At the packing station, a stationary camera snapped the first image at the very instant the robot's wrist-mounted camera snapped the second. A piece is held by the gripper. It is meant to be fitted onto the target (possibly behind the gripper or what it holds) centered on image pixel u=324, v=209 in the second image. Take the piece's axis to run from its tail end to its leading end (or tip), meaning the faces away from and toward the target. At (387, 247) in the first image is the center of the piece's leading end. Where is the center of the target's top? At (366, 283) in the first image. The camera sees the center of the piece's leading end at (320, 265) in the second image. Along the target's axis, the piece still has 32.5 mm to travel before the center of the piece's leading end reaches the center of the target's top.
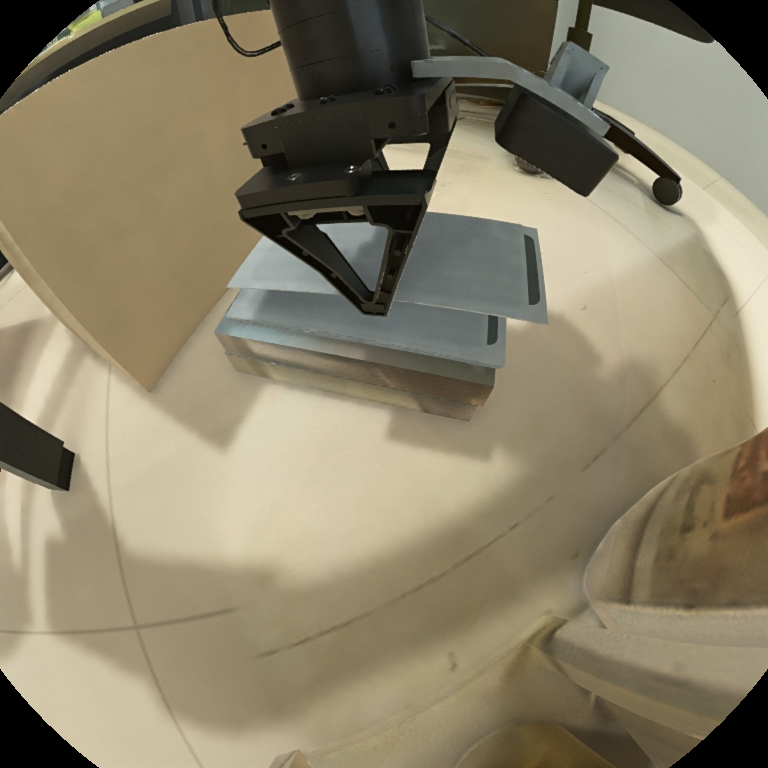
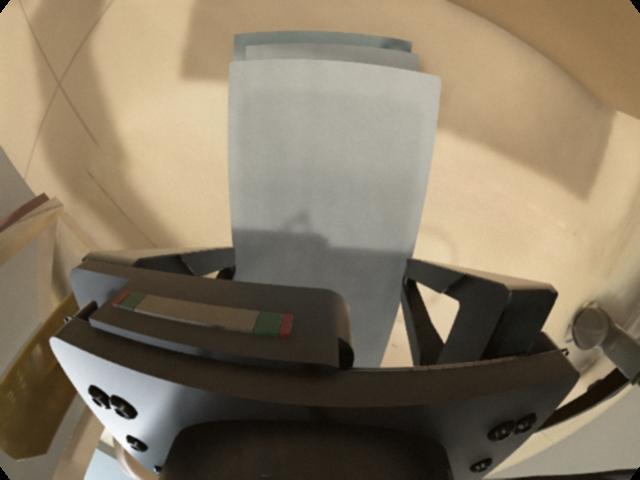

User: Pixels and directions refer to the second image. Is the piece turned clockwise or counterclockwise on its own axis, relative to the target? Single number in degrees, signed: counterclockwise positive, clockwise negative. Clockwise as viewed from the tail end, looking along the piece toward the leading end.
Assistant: -1

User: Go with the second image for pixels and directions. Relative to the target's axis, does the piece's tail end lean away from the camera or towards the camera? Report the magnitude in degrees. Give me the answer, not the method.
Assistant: 5 degrees towards

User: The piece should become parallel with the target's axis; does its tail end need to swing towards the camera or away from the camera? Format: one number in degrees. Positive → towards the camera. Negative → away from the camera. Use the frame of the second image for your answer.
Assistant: -5

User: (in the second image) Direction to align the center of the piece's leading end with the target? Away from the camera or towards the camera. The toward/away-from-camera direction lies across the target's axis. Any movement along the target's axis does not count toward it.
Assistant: Towards

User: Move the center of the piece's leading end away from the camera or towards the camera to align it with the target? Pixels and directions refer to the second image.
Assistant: Towards

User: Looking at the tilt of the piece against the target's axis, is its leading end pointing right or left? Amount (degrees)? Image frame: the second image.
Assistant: 1 degree right

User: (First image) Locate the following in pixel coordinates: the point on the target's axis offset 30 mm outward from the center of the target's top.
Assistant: (363, 247)

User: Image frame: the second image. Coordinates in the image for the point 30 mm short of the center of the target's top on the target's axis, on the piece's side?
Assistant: (323, 236)

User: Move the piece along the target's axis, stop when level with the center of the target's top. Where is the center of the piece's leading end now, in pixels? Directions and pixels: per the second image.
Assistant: (322, 232)

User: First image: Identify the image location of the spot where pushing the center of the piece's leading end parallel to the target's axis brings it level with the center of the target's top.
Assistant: (387, 287)

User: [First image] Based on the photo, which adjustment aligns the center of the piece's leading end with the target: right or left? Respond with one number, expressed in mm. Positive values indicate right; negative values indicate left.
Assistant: -13.6

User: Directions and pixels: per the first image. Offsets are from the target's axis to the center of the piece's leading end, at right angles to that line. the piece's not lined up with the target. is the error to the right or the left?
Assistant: to the right
